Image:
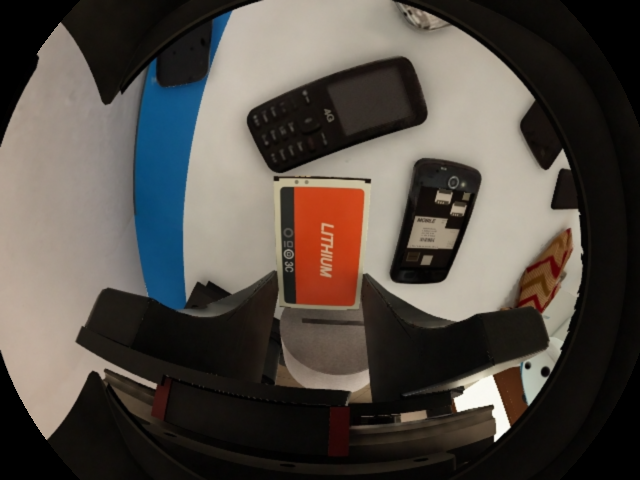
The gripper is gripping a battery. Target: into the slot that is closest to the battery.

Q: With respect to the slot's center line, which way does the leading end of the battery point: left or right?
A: Right

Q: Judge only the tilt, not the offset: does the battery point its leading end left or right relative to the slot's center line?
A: Right

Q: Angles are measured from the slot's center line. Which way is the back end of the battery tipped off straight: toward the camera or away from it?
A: The back end is tipped away from the camera.

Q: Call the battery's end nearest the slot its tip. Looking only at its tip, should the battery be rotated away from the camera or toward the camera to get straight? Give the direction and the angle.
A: Away from the camera, 13°
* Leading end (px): (318, 307)
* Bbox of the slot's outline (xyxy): [301, 318, 374, 325]
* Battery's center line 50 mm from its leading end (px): (320, 239)
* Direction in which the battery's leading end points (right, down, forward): [-0.02, 0.94, 0.34]
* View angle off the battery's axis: 54°
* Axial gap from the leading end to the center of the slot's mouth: 19.6 mm
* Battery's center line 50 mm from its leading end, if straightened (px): (322, 248)
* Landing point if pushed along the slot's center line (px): (317, 324)
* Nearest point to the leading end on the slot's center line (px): (340, 305)
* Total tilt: 13°
